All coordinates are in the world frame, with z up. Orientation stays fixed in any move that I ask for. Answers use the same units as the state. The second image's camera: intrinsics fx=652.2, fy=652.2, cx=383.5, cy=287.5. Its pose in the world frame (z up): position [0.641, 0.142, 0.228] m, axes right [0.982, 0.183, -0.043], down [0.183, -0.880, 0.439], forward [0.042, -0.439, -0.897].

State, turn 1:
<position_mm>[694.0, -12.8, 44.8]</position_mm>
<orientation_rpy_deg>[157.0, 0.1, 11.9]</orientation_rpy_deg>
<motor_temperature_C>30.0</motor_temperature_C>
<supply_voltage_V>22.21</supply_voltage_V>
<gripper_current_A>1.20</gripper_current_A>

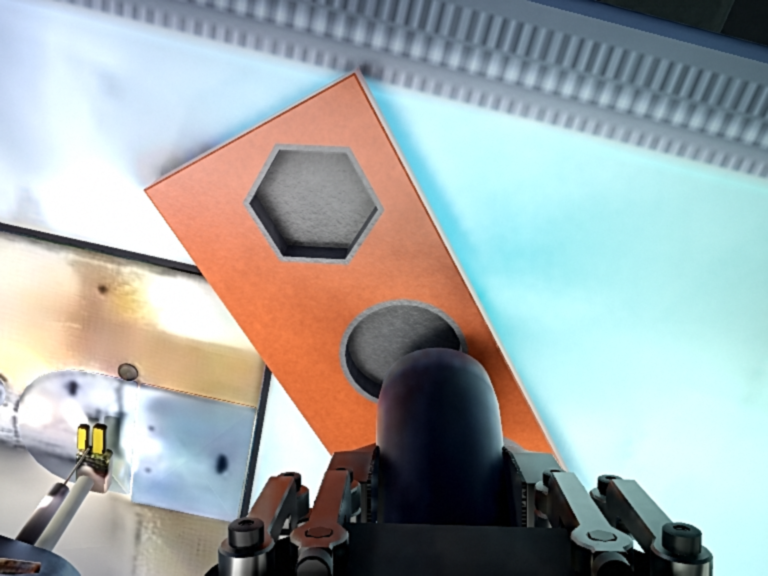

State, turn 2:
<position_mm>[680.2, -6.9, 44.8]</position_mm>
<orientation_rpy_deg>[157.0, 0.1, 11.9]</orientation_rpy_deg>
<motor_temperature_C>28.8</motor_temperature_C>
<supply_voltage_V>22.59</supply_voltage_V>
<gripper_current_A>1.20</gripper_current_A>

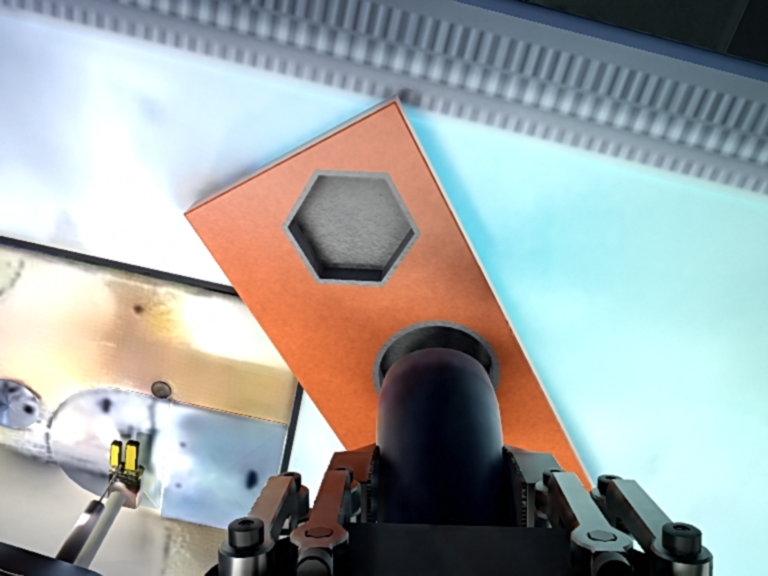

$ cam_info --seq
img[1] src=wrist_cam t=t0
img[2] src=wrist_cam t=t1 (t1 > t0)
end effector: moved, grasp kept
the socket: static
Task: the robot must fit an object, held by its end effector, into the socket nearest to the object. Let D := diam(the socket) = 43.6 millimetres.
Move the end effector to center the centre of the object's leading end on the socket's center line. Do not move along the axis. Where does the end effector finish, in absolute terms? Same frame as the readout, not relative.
[679.6, -4.1, 44.8]
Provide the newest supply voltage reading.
22.59 V
